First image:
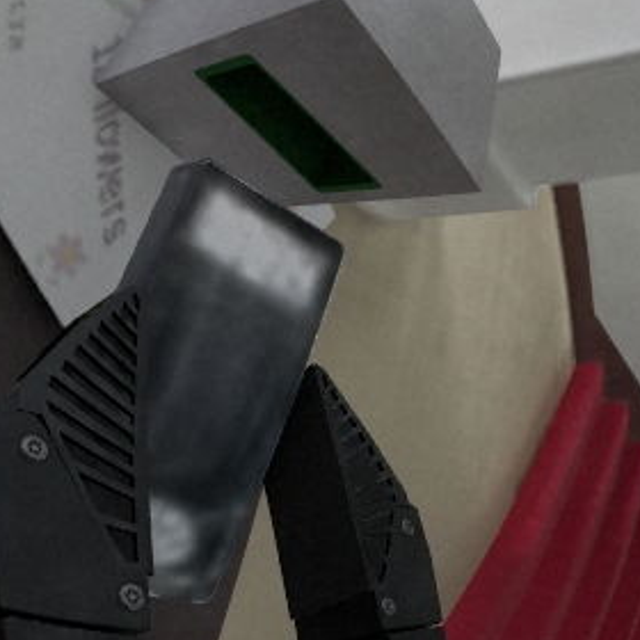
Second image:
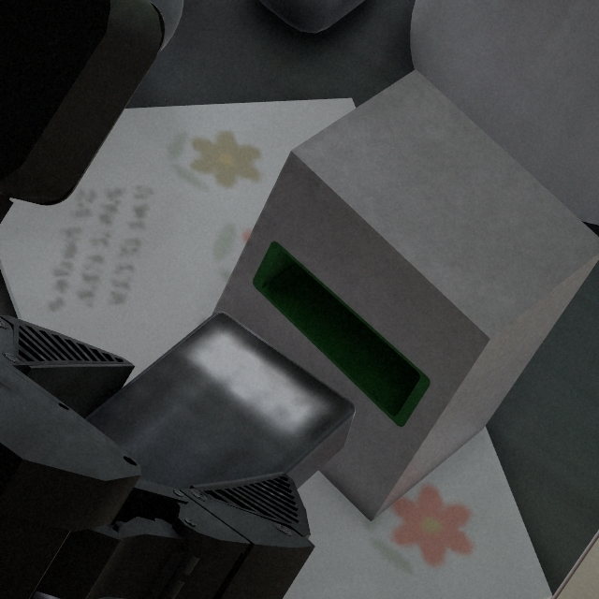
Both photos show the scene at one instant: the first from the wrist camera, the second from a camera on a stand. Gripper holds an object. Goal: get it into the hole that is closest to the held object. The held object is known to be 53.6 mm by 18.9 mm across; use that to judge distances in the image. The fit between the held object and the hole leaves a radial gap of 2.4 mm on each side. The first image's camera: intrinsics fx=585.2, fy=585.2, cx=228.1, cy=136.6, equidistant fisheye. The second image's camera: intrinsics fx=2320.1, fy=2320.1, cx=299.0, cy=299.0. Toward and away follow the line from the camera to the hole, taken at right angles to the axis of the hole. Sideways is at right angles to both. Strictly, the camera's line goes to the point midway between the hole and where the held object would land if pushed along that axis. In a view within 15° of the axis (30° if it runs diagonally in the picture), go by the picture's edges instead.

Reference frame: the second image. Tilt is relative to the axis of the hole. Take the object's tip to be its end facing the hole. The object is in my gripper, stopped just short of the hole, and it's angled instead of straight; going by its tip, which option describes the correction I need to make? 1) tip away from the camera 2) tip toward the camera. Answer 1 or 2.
1
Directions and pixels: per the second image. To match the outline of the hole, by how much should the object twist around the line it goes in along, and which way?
Clockwise, 8°.
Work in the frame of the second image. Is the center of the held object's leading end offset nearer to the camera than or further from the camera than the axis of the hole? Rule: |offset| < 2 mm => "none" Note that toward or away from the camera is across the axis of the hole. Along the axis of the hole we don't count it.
none
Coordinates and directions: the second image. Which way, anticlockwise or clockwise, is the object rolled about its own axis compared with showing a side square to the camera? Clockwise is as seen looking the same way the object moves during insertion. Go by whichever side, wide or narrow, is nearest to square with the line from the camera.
anticlockwise
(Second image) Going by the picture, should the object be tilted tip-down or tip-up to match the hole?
tip-down
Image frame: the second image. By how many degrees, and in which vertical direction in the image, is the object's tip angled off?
3° up
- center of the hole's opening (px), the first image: (293, 132)
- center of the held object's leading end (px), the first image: (264, 205)
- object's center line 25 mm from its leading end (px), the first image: (232, 287)
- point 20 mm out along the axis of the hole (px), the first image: (271, 188)
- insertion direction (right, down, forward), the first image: [0.36, -0.80, 0.48]
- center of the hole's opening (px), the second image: (339, 331)
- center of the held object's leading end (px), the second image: (284, 372)
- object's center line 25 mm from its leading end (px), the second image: (230, 419)
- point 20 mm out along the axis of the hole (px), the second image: (296, 362)
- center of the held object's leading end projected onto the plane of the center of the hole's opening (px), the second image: (339, 332)
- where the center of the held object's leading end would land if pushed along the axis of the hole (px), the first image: (292, 133)
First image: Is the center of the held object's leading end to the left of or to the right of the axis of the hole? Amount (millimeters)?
0 mm
